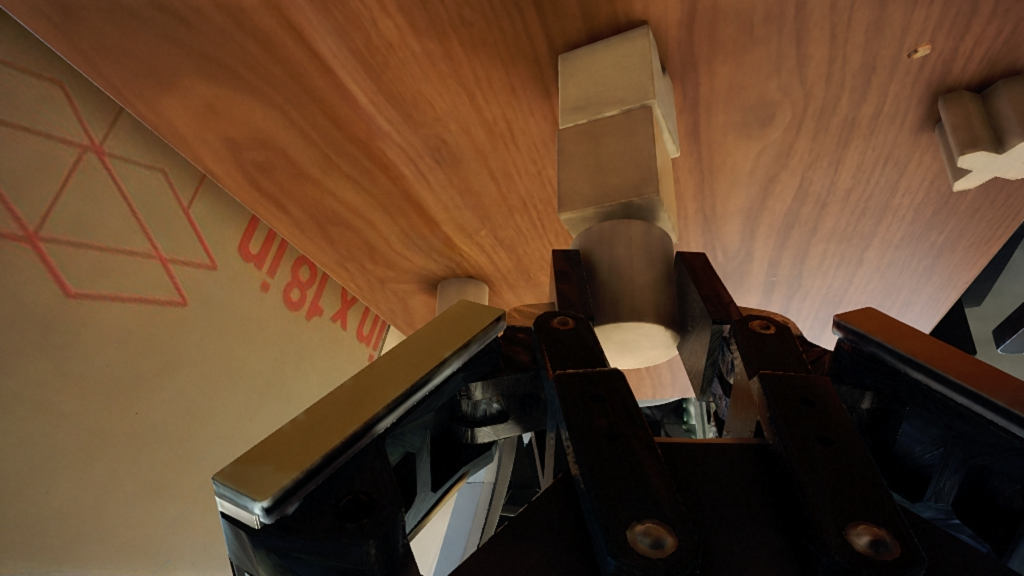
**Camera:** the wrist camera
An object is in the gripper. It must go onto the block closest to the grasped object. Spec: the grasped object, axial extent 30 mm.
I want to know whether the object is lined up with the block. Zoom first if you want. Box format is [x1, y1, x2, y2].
[480, 120, 730, 370]
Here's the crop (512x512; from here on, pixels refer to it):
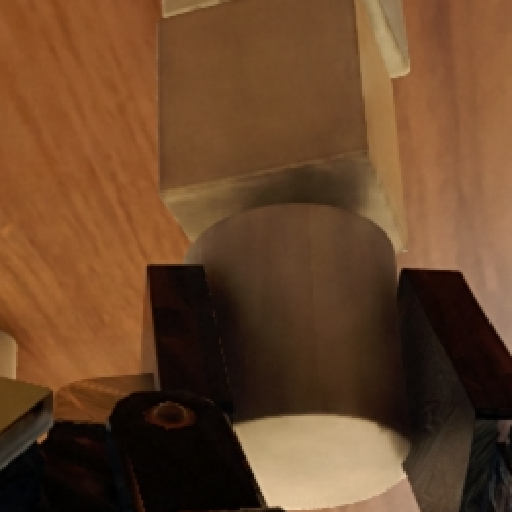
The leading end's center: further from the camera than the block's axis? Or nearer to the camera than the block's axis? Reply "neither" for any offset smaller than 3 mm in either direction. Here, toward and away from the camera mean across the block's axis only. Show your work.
Leading end at (288,263), block at (287,225)
Gap along the axis ≈ 7.9 mm
Pushed straight on, it lands at (285,212)
Its miss has a component of 13.6 px nearer to the camera
Scale that way ≈ 3.55 px/mm
Offset = 13.6 / 3.55 = 3.8 mm
Final answer: Nearer
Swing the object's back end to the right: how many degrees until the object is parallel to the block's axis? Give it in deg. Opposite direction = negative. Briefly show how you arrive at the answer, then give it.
Leading end at (288,263)
30 mm back along its center line: (300,465)
If it were straight, that would be at (301,473)
The difference has a component of 0.2 px to the right
At about 8.1 px/mm, that's 0.2 / 8.1 = 0.0 mm
Its back end leans asin(0.0 / 30) = 0° that way
Final answer: 0
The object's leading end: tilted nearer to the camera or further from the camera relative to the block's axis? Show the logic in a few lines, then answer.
Leading end at (288,263)
30 mm back along its center line: (300,465)
If it were straight, that would be at (301,473)
The difference has a component of 7.7 px nearer to the camera
At about 2.61 px/mm, that's 7.7 / 2.61 = 3.0 mm
Its back end leans asin(3.0 / 30) = 6° that way, so its leading end points further from the camera
Final answer: Further
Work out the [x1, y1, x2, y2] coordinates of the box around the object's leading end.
[182, 200, 394, 317]
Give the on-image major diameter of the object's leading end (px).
212 px
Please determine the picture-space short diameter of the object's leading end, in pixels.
116 px
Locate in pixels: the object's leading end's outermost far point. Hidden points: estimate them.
(291,317)
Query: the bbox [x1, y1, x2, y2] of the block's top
[154, 151, 411, 287]
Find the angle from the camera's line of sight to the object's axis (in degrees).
57°
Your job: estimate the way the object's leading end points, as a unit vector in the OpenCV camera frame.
[0.03, -0.87, 0.50]
